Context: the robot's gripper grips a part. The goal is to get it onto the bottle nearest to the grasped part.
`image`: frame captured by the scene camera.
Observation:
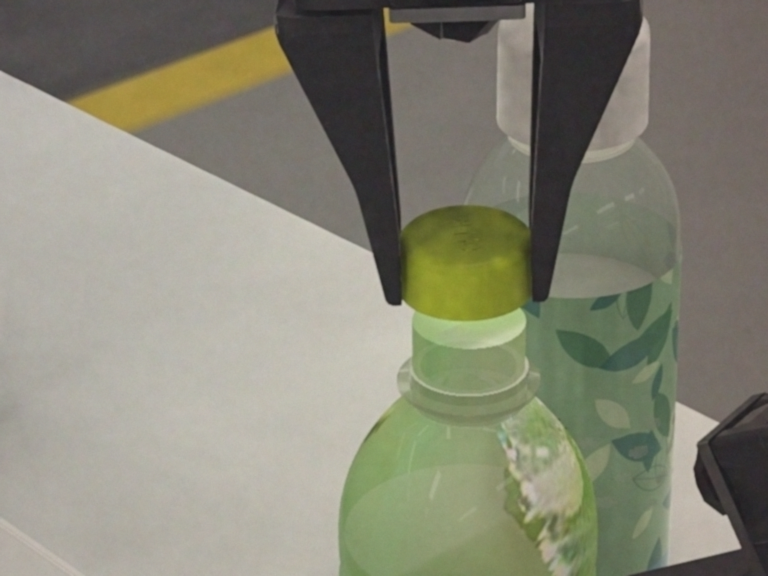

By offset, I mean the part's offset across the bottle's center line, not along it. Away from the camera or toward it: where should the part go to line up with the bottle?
Toward it

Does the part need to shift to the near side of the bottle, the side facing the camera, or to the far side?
near
